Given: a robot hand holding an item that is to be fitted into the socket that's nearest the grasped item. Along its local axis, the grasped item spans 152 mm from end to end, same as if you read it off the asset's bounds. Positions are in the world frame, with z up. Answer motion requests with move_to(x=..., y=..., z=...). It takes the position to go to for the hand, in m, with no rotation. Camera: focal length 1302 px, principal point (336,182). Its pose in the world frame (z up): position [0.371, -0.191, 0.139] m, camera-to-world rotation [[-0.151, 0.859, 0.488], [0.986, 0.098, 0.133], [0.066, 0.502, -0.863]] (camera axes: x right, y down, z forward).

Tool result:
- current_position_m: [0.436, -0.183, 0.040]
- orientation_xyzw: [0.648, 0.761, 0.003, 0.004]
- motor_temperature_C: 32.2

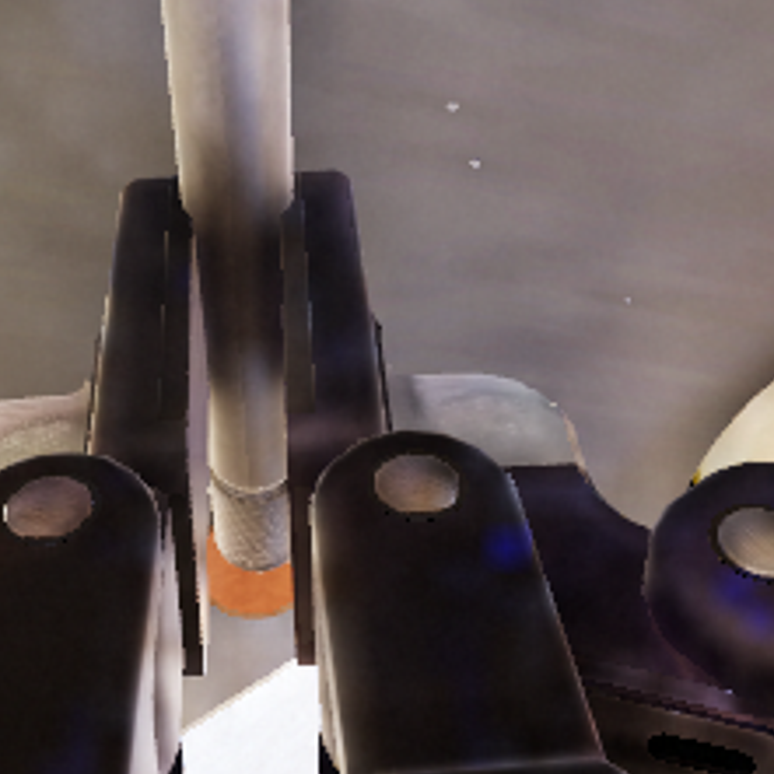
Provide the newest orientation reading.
[0.648, 0.761, 0.003, 0.004]
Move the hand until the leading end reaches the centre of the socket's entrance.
move_to(x=0.440, y=-0.183, z=0.039)
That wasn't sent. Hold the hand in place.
move_to(x=0.436, y=-0.183, z=0.040)
